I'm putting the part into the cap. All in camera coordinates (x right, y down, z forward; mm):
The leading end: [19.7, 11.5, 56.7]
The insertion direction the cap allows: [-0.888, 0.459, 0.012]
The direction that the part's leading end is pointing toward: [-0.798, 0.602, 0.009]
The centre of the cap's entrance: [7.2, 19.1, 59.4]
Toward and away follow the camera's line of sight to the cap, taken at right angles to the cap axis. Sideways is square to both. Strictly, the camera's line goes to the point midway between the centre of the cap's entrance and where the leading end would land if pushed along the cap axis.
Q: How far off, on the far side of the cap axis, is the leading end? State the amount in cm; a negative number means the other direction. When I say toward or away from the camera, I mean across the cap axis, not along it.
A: -0.28

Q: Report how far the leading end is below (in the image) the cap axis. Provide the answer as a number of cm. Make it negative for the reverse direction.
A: -0.02

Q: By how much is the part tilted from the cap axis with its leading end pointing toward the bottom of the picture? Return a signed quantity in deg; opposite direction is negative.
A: +9
